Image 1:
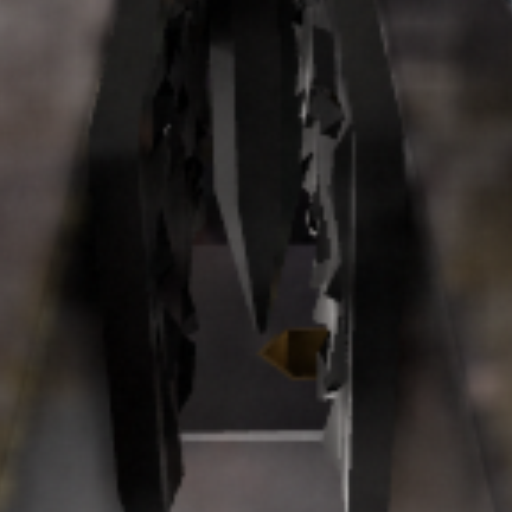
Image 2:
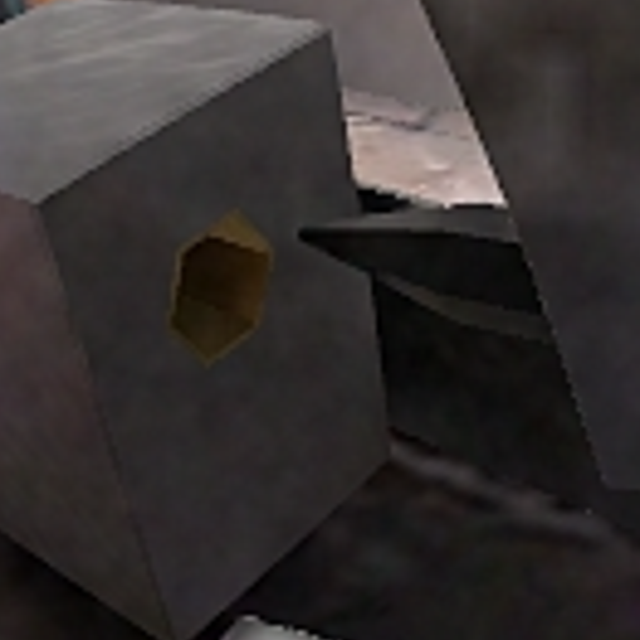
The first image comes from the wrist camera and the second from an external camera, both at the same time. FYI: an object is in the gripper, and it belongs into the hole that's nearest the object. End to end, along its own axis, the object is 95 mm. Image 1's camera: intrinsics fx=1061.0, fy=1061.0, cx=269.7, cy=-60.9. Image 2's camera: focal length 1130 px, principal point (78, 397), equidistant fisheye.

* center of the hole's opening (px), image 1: (317, 352)
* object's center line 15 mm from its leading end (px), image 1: (257, 177)
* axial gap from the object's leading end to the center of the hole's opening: 3.3 mm
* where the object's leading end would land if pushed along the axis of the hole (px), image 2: (266, 222)
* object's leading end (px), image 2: (300, 232)
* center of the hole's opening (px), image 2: (222, 289)
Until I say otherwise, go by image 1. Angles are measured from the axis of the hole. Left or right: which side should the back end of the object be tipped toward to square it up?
Right
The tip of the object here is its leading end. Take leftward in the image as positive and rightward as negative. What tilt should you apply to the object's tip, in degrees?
2°
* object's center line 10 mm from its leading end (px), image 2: (416, 253)
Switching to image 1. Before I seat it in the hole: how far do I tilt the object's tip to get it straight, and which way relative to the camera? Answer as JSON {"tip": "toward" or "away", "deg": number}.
{"tip": "toward", "deg": 6}
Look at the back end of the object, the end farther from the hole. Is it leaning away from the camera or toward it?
Toward it
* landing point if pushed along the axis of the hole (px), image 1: (260, 366)
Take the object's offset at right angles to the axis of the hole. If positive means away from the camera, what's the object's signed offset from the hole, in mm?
-3.0 mm
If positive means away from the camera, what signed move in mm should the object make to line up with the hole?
+3.0 mm
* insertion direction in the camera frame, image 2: [-0.62, -0.33, 0.71]
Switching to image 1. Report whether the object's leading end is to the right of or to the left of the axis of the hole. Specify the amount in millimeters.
5.3 mm left
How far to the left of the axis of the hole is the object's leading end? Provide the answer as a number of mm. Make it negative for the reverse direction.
5.3
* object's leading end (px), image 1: (261, 331)
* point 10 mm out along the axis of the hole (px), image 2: (330, 329)
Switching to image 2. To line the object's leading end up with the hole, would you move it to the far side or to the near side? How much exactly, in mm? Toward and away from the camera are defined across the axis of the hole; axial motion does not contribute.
2.4 mm to the near side
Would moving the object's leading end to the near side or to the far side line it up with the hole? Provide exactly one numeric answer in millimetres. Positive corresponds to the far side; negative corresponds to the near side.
-2.4
